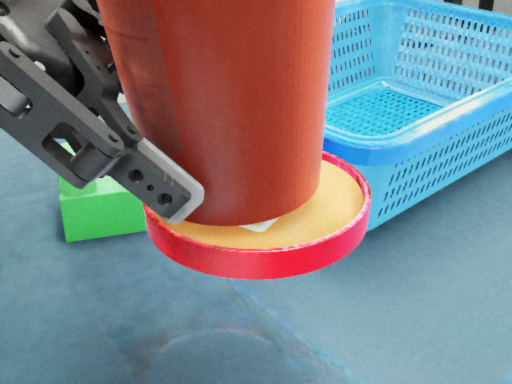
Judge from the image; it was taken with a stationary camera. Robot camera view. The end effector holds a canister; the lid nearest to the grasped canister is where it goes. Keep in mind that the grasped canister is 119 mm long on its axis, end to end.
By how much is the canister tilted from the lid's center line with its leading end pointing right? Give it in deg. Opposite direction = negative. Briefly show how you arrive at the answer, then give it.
Leading end at (237, 185)
50 mm back along its center line: (227, 91)
If it were straight, that would be at (234, 91)
The difference has a component of 6.7 px left
At about 2.12 px/mm, that's 6.7 / 2.12 = 3.2 mm
Its back end leans asin(3.2 / 50) = 4° that way, so its leading end points right
=> 4

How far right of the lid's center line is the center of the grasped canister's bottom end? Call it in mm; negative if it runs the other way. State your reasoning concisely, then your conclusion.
Leading end at (237, 185), lid at (256, 189)
Gap along the axis ≈ 3.2 mm
Pushed straight in, it lands at (237, 190)
Its miss has a component of 19.5 px left
Scale that way ≈ 1.97 px/mm
Offset = 19.5 / 1.97 = 9.9 mm
=> -9.9

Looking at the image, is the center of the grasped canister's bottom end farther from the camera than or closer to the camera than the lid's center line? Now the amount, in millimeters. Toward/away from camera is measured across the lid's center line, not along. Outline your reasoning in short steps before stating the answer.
Leading end at (237, 185), lid at (256, 189)
Gap along the axis ≈ 3.2 mm
Pushed straight in, it lands at (237, 190)
Its miss has a component of 1.1 px closer to the camera
Scale that way ≈ 0.95 px/mm
Offset = 1.1 / 0.95 = 1.2 mm
=> 1.2 mm closer

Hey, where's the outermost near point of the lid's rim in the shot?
(259, 248)

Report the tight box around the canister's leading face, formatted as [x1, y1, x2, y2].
[154, 149, 319, 228]

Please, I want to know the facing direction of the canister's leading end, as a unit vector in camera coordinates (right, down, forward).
[0.08, 0.88, 0.47]

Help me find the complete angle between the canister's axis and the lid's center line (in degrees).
4
